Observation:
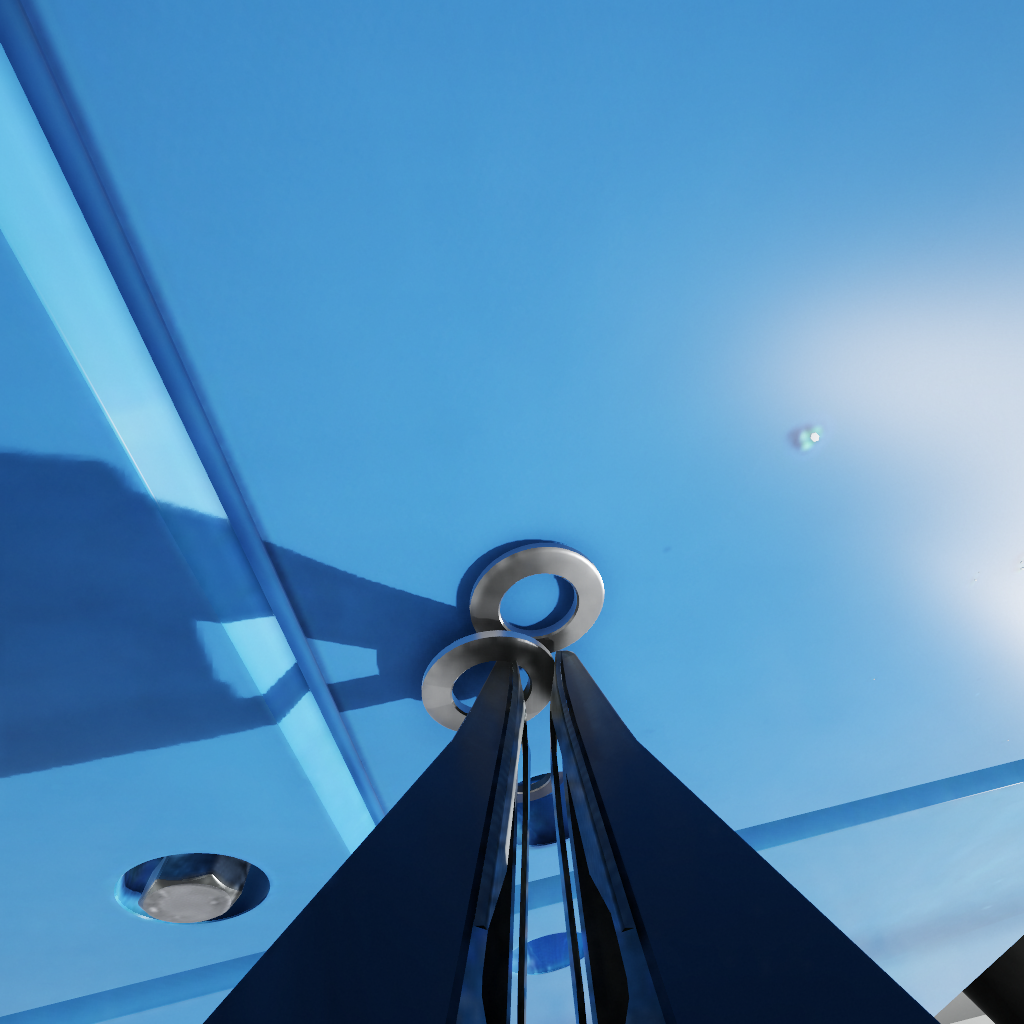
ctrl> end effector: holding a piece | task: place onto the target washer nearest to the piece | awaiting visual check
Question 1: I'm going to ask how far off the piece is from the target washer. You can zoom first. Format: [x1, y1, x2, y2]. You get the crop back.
[320, 500, 710, 890]
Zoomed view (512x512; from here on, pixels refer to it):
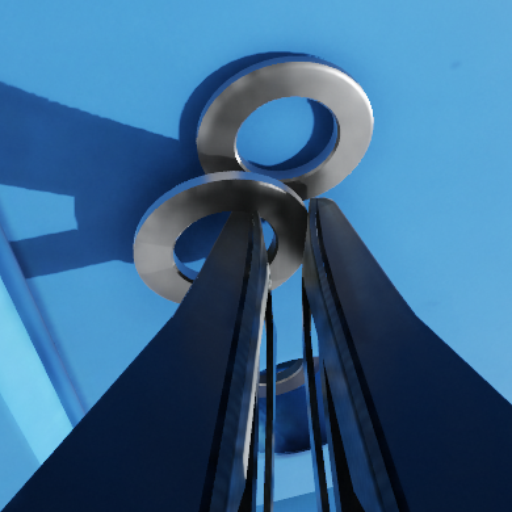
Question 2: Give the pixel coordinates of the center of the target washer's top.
(287, 141)
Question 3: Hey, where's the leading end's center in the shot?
(223, 237)
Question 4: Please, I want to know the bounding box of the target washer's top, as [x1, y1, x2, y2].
[197, 63, 375, 208]
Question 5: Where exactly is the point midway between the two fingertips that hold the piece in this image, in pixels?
(281, 232)
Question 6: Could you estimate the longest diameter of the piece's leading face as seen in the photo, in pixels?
177 px
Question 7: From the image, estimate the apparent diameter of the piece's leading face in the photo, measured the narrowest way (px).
124 px
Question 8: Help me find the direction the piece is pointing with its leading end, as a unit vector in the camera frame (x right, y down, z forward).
[-0.16, -0.45, 0.88]
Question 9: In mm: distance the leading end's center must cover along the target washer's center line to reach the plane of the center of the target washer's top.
3.6 mm
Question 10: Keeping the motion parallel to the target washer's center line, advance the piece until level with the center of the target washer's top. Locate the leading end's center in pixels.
(221, 221)
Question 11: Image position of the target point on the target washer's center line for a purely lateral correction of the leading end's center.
(292, 156)
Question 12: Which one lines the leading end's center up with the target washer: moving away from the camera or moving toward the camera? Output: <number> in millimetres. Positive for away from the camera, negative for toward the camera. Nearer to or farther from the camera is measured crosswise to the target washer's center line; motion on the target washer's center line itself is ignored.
-14.2
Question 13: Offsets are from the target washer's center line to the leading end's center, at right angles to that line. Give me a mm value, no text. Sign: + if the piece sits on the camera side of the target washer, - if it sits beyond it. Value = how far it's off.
-14.2
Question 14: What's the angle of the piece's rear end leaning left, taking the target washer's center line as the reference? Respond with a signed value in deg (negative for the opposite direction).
0
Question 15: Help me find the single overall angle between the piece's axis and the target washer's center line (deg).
0 degrees
